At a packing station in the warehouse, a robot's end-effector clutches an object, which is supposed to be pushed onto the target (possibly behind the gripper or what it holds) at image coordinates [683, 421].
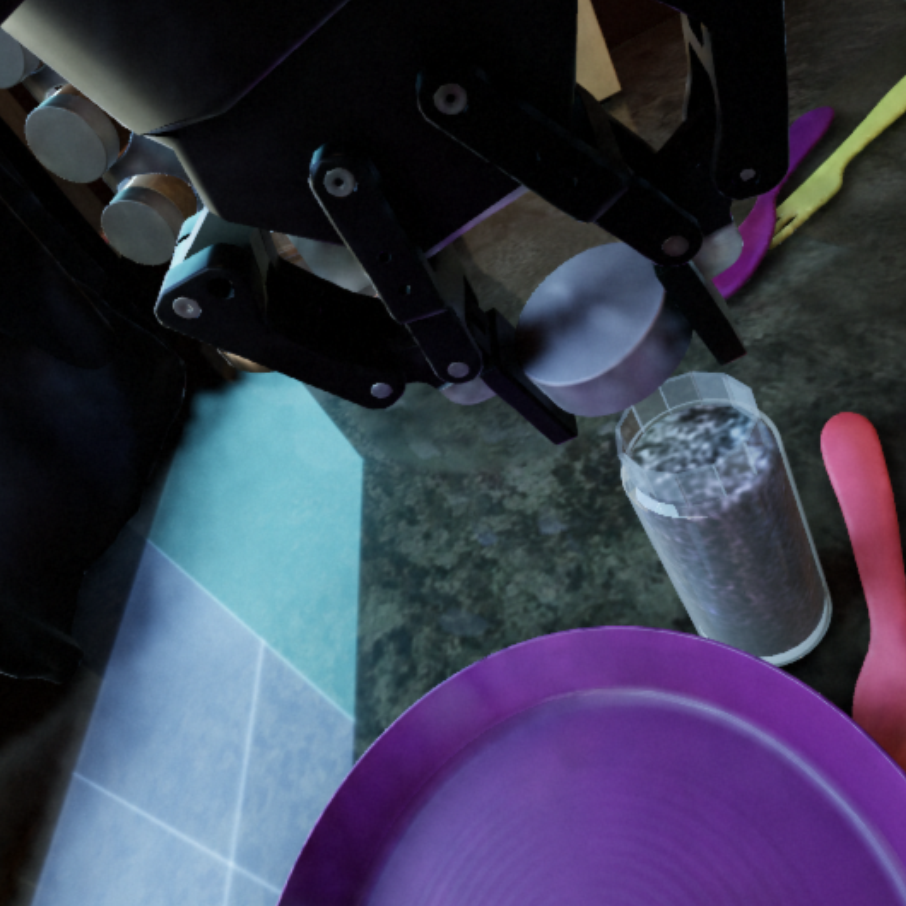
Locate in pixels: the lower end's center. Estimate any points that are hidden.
(614, 344)
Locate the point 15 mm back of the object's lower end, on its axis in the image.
(585, 310)
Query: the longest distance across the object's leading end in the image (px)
171 px
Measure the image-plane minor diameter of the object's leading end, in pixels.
114 px
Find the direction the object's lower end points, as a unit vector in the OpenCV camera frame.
[0.60, 0.51, 0.62]
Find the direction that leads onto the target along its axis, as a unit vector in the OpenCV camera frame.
[0.43, 0.69, 0.58]
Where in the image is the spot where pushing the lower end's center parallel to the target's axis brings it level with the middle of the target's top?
(640, 401)
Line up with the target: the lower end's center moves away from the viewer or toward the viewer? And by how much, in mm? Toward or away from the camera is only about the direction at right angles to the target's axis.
Toward, 13.3 mm
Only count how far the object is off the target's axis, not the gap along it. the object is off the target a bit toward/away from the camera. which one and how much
away, 13.3 mm
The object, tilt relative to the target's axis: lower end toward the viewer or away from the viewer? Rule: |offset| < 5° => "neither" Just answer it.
Away
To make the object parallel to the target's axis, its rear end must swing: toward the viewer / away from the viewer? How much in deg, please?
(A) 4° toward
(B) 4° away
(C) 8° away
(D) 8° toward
C
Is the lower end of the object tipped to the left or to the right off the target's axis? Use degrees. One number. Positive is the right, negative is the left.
12
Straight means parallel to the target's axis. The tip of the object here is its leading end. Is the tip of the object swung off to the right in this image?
Yes.
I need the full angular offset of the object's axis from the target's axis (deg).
14°
